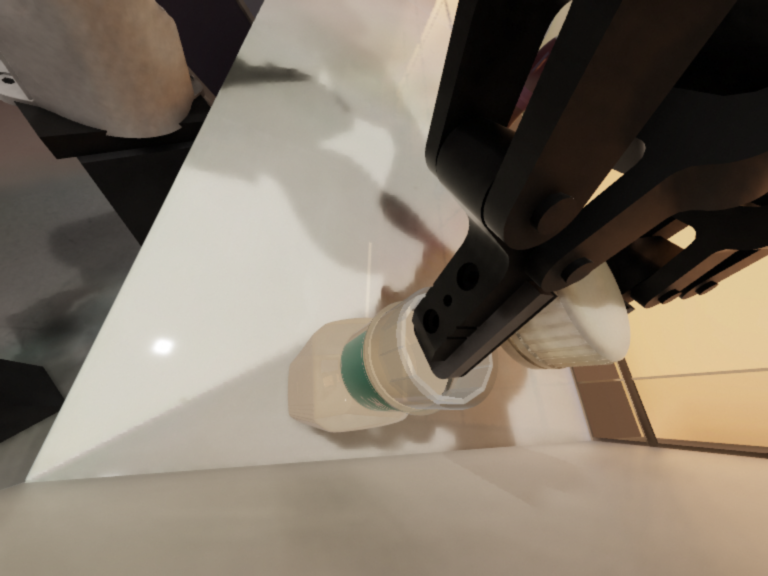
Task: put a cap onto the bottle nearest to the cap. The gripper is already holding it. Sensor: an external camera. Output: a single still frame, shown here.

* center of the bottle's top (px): (450,342)
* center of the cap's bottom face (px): (520,302)
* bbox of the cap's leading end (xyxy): [476, 243, 558, 369]
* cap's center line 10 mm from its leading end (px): (553,293)
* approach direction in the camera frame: [-0.42, 0.39, 0.82]
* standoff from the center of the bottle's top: 1.36 cm
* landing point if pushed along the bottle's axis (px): (488,314)
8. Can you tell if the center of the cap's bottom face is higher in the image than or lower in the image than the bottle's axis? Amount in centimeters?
higher, 0.41 cm
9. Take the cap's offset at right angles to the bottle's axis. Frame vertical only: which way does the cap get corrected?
Toward the bottom
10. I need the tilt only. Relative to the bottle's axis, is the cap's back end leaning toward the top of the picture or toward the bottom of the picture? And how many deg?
down, 6°
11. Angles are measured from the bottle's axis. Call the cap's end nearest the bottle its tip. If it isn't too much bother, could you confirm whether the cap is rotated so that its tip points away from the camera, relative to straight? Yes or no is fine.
No
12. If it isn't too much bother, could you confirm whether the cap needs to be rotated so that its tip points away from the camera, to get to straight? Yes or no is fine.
Yes
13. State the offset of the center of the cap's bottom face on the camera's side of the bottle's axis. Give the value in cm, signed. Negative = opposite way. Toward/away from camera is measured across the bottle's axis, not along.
-2.18
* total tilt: 7°
